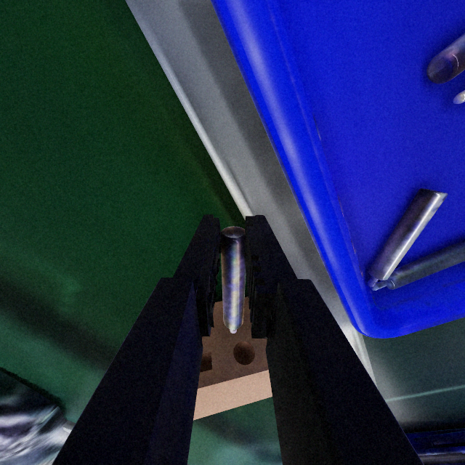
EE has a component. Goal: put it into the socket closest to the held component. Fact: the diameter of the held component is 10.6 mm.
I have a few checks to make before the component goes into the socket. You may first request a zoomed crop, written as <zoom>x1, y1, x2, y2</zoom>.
<zoom>170, 240, 300, 370</zoom>
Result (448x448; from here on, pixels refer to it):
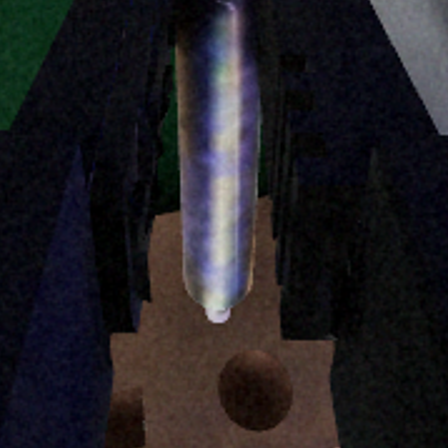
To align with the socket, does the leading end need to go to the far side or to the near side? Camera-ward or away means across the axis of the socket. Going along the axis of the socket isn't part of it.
near side
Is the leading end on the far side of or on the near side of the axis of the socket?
far side
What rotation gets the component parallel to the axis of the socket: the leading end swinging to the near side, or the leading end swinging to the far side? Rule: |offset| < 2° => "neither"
neither
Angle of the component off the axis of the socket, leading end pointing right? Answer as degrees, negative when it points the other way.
1
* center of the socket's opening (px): (255, 388)
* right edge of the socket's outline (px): (293, 392)
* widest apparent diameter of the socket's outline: 83 px
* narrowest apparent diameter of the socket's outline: 73 px
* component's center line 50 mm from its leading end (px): (219, 78)
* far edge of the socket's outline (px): (256, 349)
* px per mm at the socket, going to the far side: 6.3
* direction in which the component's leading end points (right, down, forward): [0.00, 0.87, 0.49]
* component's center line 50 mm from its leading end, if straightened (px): (225, 75)
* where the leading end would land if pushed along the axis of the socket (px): (216, 363)
